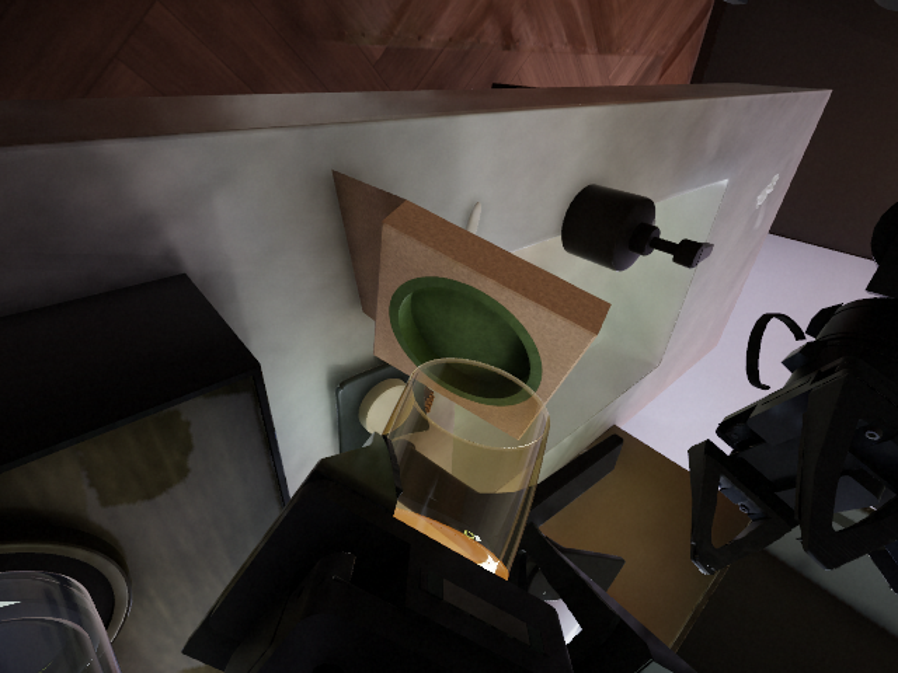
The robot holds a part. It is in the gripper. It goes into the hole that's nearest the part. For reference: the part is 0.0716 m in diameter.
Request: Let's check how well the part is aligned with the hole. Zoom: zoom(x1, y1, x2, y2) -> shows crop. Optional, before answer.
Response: zoom(310, 200, 650, 540)
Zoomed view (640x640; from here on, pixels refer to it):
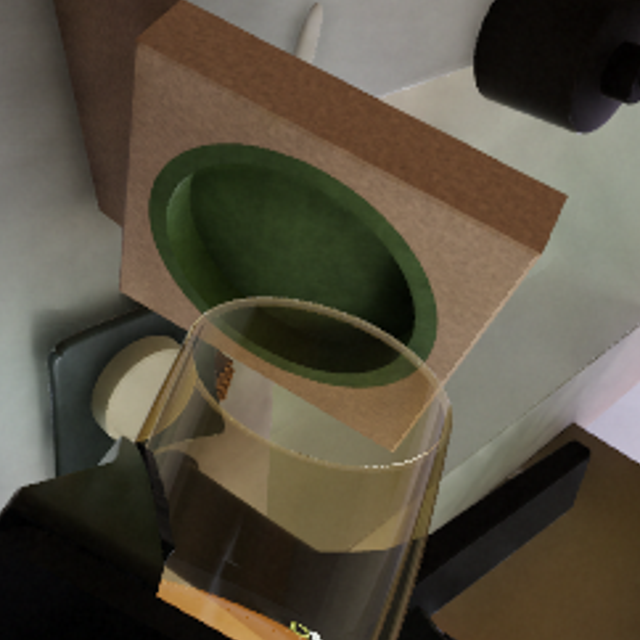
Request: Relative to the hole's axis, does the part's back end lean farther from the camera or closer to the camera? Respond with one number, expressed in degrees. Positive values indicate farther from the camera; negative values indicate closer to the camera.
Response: -3
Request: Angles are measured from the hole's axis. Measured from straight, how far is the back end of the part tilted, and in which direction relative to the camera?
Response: 3°, toward the camera
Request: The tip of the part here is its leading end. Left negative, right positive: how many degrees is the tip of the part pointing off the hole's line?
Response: -9°
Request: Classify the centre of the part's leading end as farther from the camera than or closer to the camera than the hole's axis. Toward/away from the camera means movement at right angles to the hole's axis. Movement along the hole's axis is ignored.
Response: farther
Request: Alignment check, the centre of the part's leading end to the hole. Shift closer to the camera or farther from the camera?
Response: closer
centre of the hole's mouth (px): [283, 277]
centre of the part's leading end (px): [313, 390]
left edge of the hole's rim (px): [168, 202]
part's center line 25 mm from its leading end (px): [283, 473]
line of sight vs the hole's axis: 54°
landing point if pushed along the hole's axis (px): [340, 346]
